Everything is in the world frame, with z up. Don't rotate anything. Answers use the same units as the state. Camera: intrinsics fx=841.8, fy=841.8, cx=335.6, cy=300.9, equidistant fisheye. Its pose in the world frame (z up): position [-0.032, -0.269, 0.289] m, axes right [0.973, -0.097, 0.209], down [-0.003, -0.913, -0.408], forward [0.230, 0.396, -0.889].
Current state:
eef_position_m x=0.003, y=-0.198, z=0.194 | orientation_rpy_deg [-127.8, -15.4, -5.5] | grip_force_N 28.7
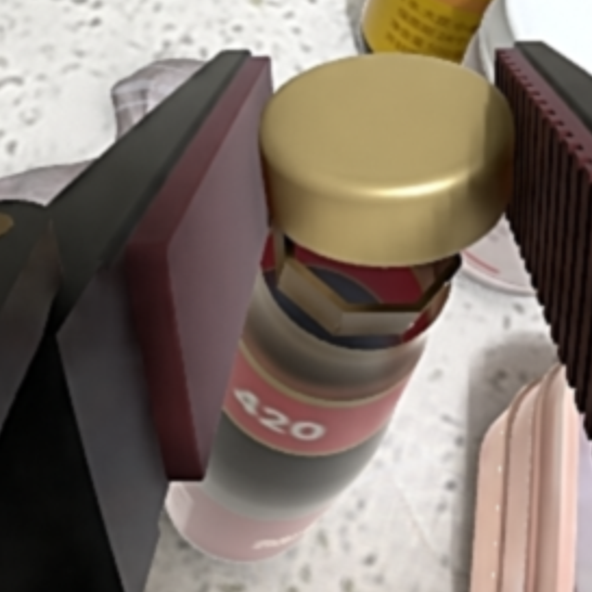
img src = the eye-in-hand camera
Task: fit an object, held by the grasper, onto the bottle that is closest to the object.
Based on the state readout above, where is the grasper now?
x=0.003, y=-0.198, z=0.194
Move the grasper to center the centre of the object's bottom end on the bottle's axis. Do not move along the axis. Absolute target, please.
x=0.003, y=-0.200, z=0.194
